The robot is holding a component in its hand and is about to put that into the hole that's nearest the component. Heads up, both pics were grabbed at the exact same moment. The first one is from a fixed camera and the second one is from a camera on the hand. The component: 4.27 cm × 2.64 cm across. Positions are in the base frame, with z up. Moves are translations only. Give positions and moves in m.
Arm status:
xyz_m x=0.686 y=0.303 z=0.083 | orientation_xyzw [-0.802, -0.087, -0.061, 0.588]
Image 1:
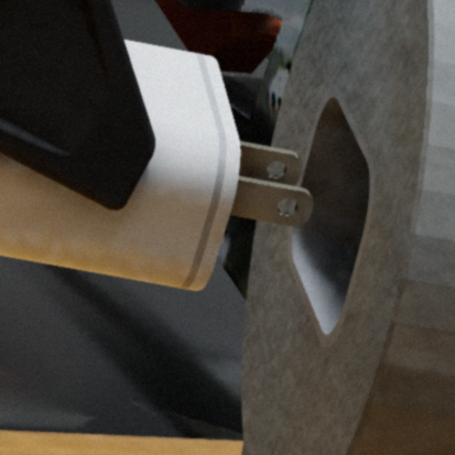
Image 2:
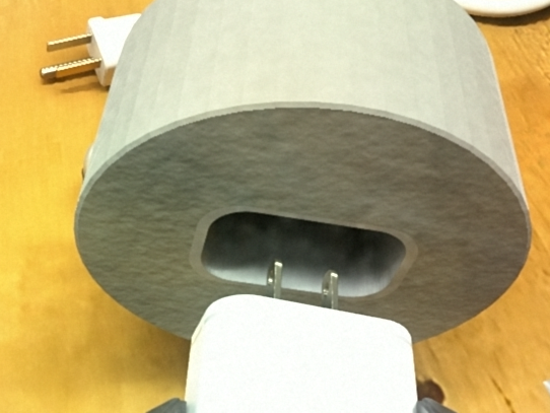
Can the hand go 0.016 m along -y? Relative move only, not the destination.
x=0.000 y=-0.016 z=0.000
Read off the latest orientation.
[-0.802, -0.087, -0.061, 0.588]
